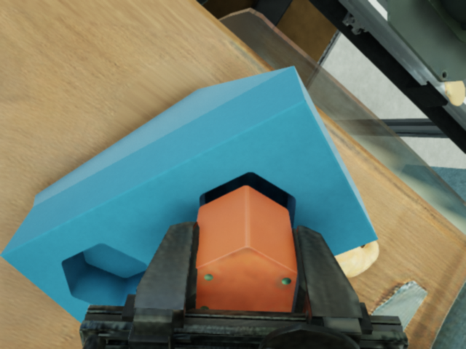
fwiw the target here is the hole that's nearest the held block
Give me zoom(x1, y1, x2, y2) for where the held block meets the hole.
zoom(140, 149, 340, 349)
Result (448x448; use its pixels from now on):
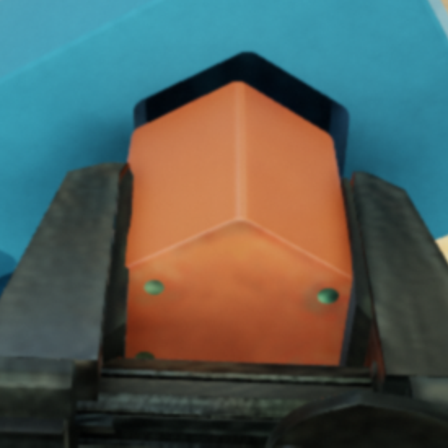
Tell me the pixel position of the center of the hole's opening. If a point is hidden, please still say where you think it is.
(242, 154)
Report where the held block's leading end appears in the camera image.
(233, 178)
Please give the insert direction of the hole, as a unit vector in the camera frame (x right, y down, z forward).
[0.01, -0.54, 0.84]
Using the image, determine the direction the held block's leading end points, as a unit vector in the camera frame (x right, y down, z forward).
[0.02, -0.50, 0.87]
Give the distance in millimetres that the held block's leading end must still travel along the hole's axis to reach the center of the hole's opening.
2.0 mm
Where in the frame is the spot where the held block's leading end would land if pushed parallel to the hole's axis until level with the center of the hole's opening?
(233, 172)
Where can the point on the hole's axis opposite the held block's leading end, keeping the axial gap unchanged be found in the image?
(242, 161)
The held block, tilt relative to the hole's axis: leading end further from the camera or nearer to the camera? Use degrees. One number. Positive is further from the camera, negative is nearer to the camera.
3
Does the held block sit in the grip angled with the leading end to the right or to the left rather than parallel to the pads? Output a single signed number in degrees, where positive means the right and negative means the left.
0
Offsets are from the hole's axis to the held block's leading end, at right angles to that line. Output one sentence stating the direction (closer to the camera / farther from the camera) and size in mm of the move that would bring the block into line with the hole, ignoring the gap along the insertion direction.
Move it 4.2 mm closer to the camera.
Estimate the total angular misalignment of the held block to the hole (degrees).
3
